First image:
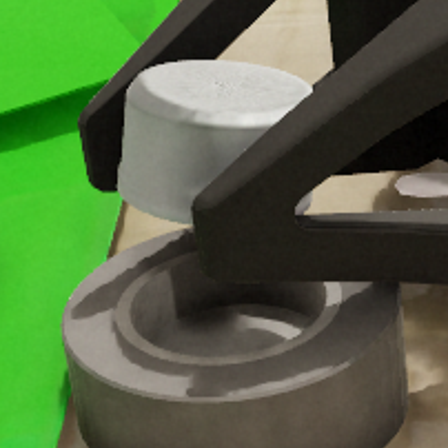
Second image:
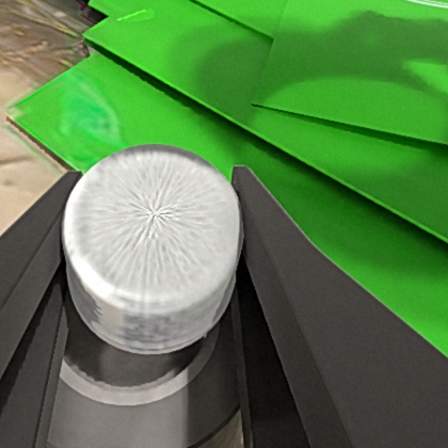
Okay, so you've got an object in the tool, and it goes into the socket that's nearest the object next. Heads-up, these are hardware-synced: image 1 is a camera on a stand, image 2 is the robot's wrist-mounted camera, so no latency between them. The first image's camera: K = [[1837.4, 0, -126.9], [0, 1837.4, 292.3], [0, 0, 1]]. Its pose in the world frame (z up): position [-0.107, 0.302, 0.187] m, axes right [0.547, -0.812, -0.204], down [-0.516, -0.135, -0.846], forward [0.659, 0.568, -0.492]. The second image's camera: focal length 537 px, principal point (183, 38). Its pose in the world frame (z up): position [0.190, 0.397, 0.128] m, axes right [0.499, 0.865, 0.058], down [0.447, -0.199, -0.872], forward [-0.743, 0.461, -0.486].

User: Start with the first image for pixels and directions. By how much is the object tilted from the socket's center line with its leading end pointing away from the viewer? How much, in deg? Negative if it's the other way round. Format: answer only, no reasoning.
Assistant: -7
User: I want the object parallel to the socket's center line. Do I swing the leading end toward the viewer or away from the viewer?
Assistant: Away
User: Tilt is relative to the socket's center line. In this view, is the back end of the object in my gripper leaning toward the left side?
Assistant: No
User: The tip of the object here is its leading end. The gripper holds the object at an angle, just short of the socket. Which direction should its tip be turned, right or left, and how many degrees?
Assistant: Right, 12 degrees
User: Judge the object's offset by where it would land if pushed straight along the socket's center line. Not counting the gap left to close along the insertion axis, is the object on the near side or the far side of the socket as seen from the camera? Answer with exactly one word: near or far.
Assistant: far
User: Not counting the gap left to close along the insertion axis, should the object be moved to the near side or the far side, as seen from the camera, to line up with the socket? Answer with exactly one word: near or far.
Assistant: near
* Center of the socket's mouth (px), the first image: (226, 302)
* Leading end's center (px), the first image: (213, 191)
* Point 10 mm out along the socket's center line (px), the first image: (220, 250)
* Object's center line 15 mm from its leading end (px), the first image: (221, 104)
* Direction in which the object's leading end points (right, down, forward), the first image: [-0.01, 0.91, 0.42]
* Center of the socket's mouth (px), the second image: (131, 309)
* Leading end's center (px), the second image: (152, 262)
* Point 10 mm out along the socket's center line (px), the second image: (132, 278)
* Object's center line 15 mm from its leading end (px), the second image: (153, 222)
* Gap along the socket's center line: 0.0185 m
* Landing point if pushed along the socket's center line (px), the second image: (149, 322)
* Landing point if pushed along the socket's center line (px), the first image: (226, 287)
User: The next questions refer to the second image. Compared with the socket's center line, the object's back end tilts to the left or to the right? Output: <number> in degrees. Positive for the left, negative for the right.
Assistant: +1
